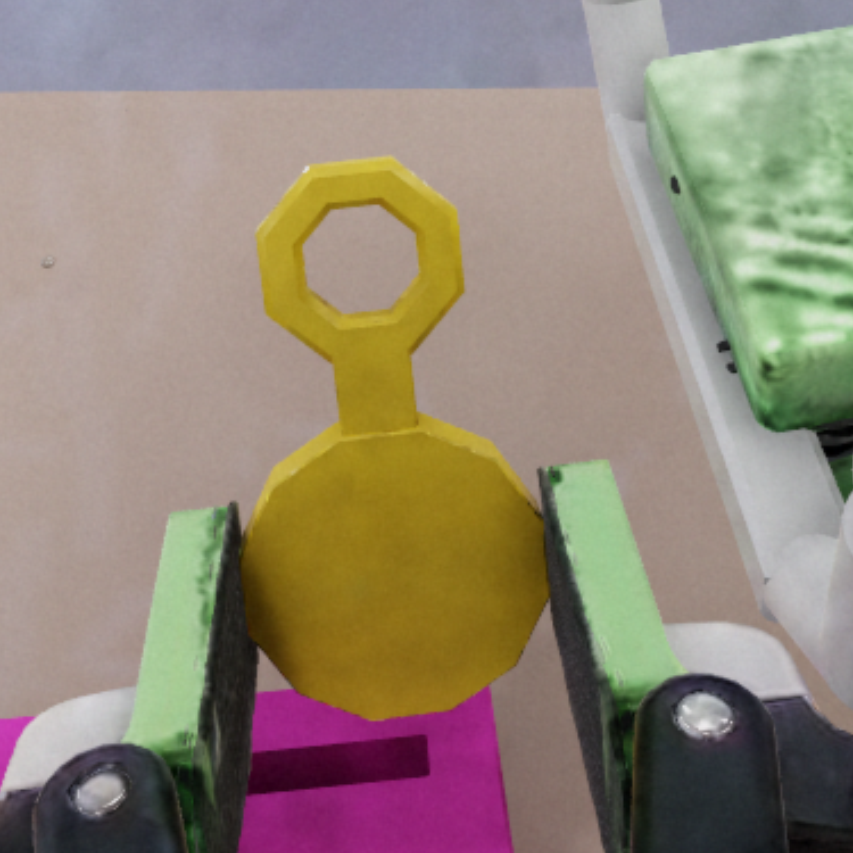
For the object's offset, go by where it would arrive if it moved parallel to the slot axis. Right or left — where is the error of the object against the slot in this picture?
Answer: Right
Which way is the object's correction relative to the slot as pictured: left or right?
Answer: Left
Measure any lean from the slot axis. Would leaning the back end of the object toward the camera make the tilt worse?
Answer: No
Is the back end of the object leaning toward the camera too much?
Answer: No
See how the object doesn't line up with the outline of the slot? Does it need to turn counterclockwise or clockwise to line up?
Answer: clockwise
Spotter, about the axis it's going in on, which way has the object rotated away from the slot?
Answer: Counterclockwise
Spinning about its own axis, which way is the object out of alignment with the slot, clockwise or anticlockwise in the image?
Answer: It's out anticlockwise.
